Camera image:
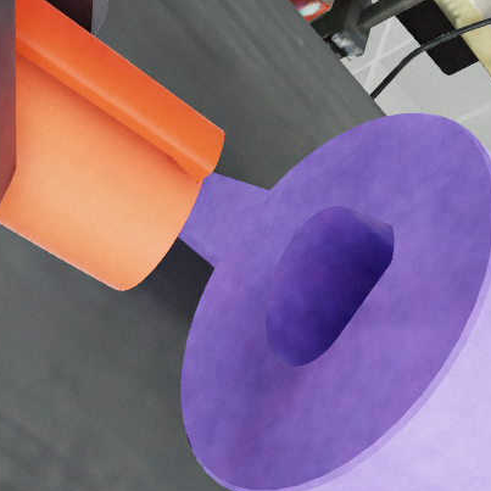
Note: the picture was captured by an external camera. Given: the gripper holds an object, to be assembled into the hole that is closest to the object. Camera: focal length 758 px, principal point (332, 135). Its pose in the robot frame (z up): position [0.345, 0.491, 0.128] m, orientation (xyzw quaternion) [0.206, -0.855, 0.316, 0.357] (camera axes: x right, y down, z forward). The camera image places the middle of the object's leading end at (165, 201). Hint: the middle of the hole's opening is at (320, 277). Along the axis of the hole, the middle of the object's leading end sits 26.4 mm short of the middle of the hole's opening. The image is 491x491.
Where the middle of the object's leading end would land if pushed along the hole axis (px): (322, 310)
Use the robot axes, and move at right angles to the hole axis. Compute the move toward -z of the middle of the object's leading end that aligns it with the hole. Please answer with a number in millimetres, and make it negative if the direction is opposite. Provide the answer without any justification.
1.5
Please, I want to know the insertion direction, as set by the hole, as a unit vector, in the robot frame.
[-1.00, 0.00, 0.00]
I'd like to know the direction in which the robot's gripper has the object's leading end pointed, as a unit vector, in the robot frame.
[-1.00, 0.00, 0.06]
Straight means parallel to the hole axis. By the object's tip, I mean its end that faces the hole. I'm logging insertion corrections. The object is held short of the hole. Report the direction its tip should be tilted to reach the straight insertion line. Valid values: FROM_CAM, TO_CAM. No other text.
FROM_CAM
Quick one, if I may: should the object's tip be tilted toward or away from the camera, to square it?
Away
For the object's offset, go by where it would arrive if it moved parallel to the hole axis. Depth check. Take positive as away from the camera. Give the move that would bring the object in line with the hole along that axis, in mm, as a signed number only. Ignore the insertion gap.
+4.7
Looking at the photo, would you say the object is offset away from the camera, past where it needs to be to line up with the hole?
No
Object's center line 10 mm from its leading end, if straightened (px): (93, 150)
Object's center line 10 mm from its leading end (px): (90, 152)
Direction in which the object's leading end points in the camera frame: [0.70, 0.56, 0.45]
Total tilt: 3°
